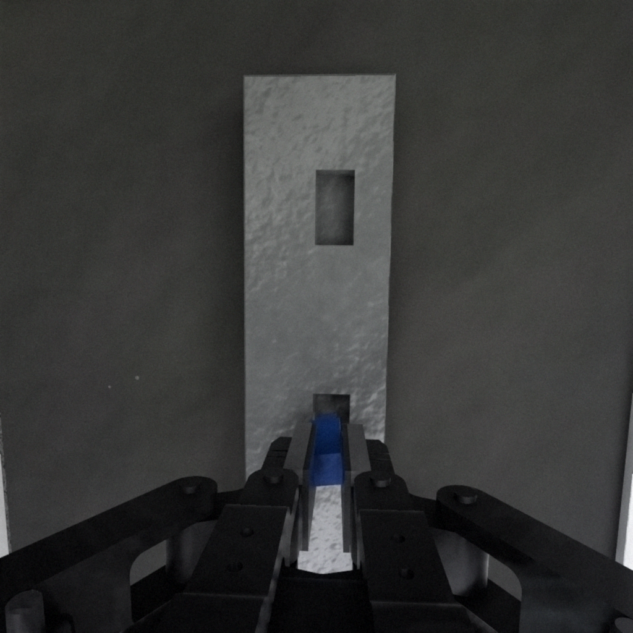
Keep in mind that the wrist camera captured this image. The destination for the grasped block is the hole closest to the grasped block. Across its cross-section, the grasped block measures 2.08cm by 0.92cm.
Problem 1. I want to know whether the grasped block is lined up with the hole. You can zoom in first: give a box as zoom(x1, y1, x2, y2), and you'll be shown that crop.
zoom(240, 350, 410, 520)
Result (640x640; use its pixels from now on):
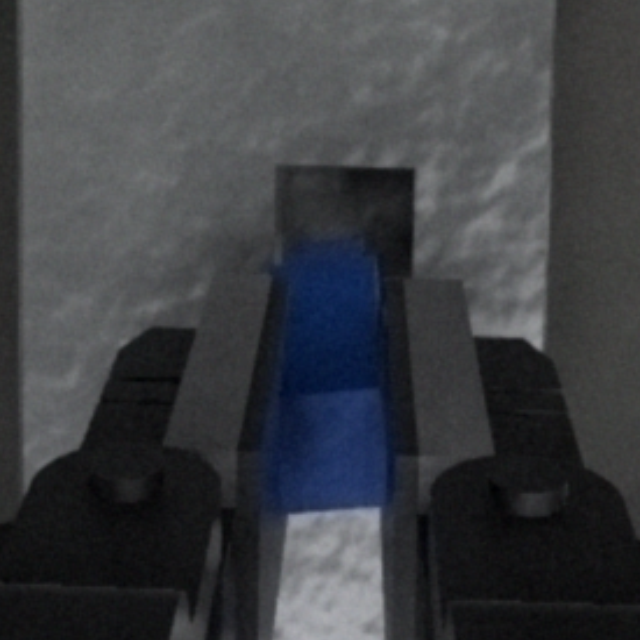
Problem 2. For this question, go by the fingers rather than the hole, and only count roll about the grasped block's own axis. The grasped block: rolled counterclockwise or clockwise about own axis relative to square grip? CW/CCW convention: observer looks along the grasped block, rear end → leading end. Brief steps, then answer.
Across its leading end, its midline runs from (302, 338) to (372, 332)
Square in the fingers, that would run from (302, 334) to (372, 336)
So it's rolled about 7° counterclockwise
Answer: Counterclockwise
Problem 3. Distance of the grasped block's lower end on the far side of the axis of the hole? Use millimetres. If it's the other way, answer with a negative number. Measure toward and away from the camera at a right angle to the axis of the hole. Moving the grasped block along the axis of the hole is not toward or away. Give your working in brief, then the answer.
Leading end at (337, 335), hole at (343, 295)
Gap along the axis ≈ 0.6 mm
Pushed straight in, it lands at (337, 332)
Its miss has a component of 38.1 px to the far side
Scale that way ≈ 10.43 px/mm
Offset = 38.1 / 10.43 = 3.7 mm
Answer: 3.7
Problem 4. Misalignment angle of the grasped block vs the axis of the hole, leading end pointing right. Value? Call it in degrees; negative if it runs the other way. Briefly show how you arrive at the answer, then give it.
Leading end at (337, 335)
20 mm back along its center line: (332, 423)
If it were straight, that would be at (328, 425)
The difference has a component of 3.5 px right
At about 12.35 px/mm, that's 3.5 / 12.35 = 0.3 mm
Its rear end leans asin(0.3 / 20) = 1° that way, so its leading end points left
Answer: -1
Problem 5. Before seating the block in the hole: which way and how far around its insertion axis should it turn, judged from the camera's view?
clockwise 7°
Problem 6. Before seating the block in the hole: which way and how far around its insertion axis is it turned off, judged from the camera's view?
counterclockwise 7°
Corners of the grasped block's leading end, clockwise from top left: (291, 242), (362, 236), (382, 426), (313, 432)
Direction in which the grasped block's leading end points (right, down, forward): [0.05, -0.10, 0.99]
